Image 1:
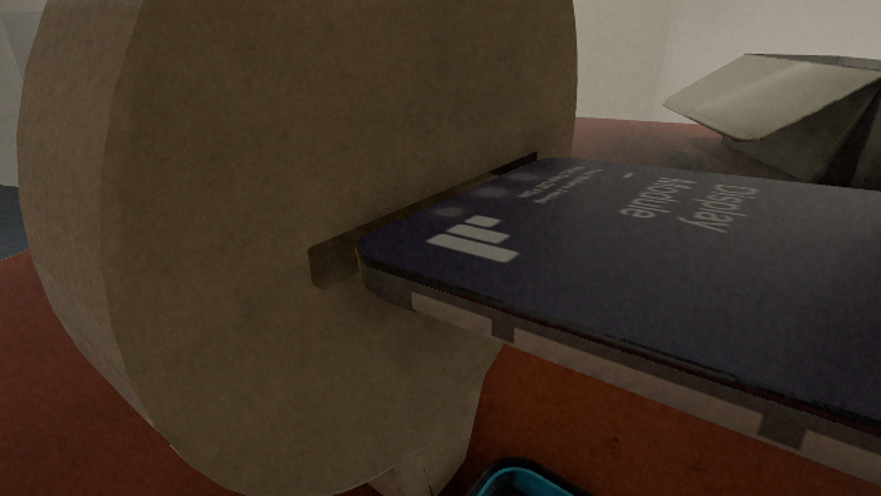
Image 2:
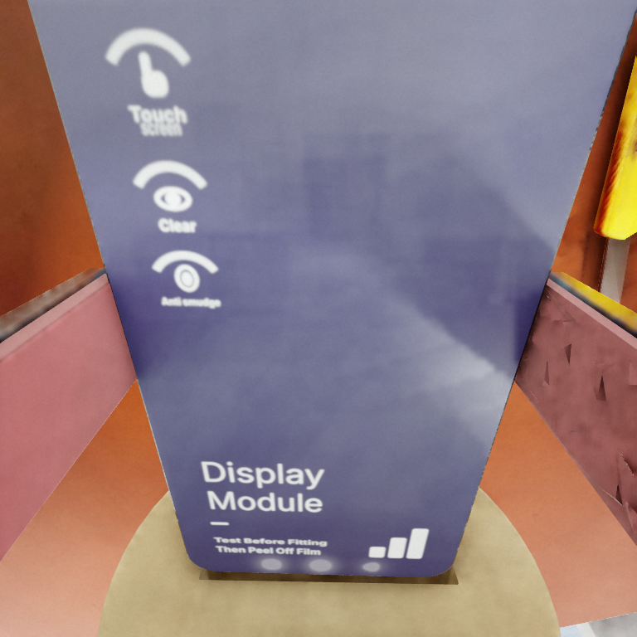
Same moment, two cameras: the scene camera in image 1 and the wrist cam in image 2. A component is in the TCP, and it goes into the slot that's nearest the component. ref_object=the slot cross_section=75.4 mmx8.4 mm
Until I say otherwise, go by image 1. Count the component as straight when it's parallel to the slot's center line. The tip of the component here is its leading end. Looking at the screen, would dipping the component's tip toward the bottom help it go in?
No
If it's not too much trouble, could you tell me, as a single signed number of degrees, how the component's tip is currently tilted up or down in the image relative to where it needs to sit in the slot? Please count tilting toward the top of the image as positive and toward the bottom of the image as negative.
-3.9°
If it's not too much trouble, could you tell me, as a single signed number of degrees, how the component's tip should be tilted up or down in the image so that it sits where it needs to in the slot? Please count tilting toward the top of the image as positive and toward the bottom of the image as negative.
+3.9°
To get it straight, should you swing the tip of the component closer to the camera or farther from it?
closer
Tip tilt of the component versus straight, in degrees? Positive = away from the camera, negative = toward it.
+2.1°
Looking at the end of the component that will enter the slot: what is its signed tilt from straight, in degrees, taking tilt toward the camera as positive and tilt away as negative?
-2.1°
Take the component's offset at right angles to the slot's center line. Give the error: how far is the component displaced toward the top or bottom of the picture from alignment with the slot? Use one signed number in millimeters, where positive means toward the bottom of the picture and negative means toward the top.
-1 mm
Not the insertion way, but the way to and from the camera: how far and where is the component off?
2 mm too far from the camera
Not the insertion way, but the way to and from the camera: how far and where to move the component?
2 mm closer to the camera
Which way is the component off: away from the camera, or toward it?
away
